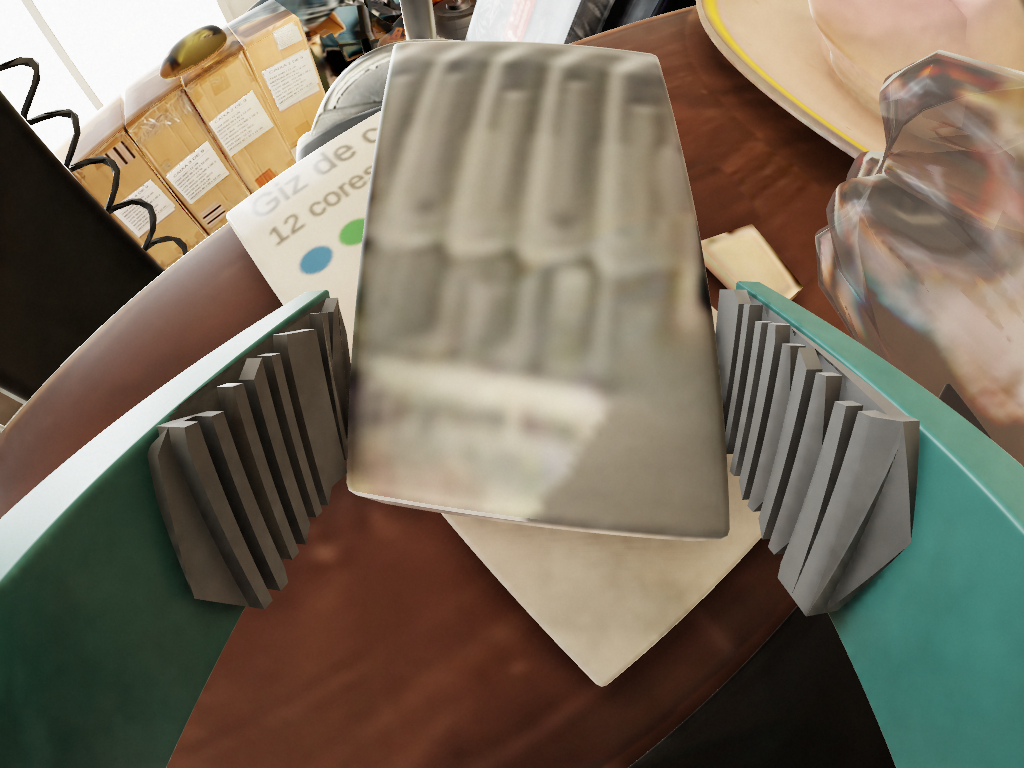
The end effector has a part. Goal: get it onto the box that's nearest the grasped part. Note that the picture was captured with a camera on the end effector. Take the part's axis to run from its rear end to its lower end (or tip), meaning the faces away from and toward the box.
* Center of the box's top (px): (478, 292)
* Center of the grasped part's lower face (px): (533, 273)
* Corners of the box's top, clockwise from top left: (222, 213), (421, 86), (846, 434), (593, 705)
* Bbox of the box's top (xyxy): [222, 86, 846, 705]
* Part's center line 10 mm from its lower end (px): (532, 250)
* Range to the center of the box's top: 12.3 cm
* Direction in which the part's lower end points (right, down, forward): [0.07, 0.20, 0.98]
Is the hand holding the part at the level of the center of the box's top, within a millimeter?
No
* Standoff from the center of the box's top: 23.5 mm
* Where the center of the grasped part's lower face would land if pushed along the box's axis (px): (536, 331)
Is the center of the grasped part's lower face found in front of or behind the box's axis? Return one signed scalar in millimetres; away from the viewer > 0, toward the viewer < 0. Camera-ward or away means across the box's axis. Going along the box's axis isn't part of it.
-13.1
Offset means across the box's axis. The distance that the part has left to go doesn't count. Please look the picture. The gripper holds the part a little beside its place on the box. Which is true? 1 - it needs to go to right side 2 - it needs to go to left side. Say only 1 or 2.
2
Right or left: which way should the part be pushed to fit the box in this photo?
It should be pushed to the left.
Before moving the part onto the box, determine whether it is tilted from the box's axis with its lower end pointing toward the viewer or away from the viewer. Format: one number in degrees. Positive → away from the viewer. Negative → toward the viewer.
11
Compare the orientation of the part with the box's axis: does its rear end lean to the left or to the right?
Left
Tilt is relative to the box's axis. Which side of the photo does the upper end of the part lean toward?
The left.
